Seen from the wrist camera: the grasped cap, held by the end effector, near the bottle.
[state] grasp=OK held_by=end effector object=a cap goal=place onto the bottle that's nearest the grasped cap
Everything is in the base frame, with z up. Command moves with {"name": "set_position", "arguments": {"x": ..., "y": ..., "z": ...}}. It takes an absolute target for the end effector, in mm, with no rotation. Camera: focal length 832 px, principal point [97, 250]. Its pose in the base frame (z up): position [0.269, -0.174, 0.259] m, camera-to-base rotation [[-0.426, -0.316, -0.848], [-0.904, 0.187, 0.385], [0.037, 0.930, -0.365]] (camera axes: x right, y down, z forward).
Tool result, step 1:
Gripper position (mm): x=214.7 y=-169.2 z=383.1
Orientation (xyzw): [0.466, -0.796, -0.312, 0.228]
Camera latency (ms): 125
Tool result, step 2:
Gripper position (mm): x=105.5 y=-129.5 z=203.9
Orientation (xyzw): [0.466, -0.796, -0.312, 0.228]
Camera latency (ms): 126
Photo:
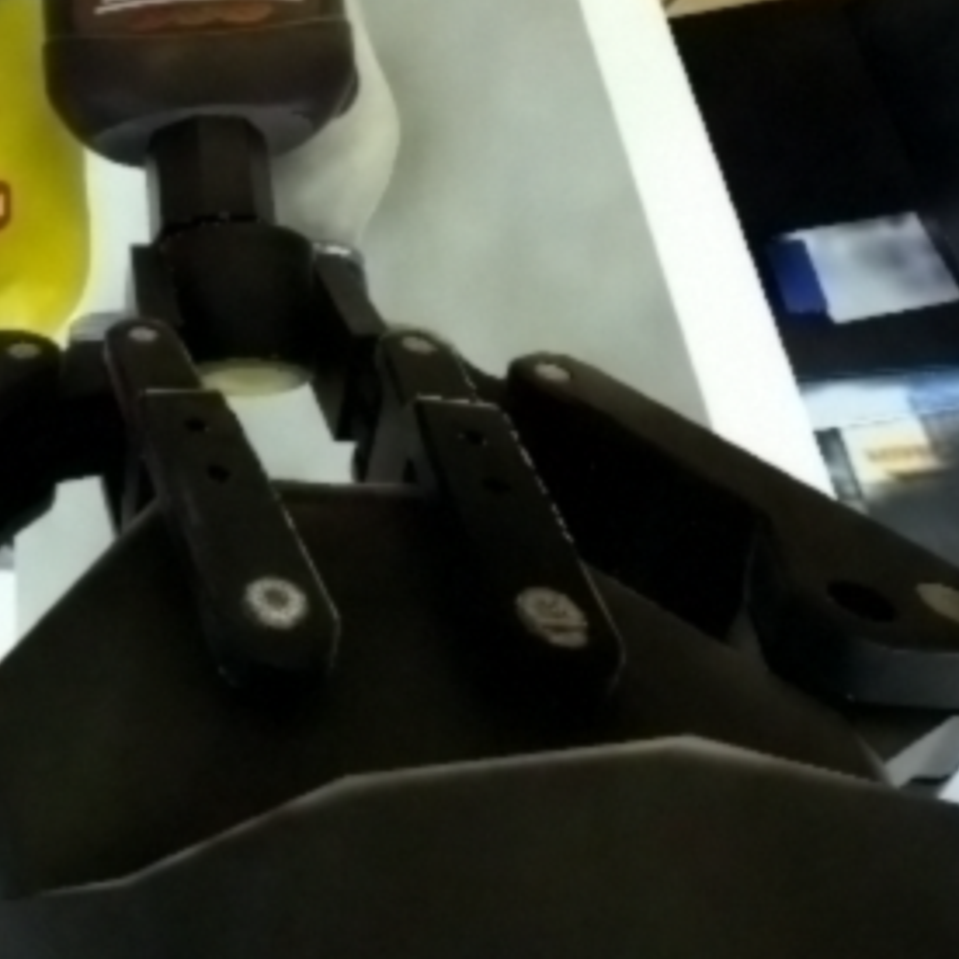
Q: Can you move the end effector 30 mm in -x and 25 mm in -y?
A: {"name": "set_position", "arguments": {"x": 75.5, "y": -154.5, "z": 203.9}}
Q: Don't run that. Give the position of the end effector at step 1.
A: x=214.7 y=-169.2 z=383.1
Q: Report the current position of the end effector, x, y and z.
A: x=105.5 y=-129.5 z=203.9
